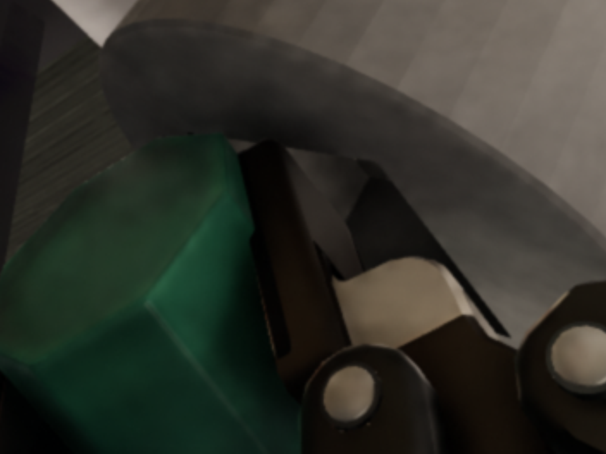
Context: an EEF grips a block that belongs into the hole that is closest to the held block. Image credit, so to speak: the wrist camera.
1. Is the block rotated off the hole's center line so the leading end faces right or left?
Right

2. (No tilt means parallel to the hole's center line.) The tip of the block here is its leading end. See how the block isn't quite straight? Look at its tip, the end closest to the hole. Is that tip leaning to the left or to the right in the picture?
Right

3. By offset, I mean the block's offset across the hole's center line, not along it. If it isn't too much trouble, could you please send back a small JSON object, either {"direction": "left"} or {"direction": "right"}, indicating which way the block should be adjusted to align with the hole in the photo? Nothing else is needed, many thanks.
{"direction": "right"}

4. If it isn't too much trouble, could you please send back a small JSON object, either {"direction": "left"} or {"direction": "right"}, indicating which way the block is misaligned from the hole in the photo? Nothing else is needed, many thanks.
{"direction": "left"}

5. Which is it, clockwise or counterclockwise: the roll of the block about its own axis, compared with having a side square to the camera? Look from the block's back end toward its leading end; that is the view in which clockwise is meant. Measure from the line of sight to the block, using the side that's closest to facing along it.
Clockwise

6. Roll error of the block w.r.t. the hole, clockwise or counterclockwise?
Counterclockwise

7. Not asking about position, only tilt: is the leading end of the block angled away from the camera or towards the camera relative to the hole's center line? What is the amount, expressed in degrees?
8.7° away

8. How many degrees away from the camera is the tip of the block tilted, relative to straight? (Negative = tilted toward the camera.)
8.7°

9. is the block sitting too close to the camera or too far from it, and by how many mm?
too close to the camera, 5.8 mm
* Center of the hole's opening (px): [340, 229]
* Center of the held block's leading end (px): [264, 235]
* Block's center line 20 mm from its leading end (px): [182, 350]
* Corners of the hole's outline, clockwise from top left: [184, 130], [376, 161], [515, 340], [315, 275]
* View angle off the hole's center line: 70.7°
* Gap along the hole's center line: 9.0 mm
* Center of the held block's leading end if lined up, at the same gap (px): [312, 280]
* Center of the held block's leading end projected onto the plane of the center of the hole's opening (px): [293, 184]
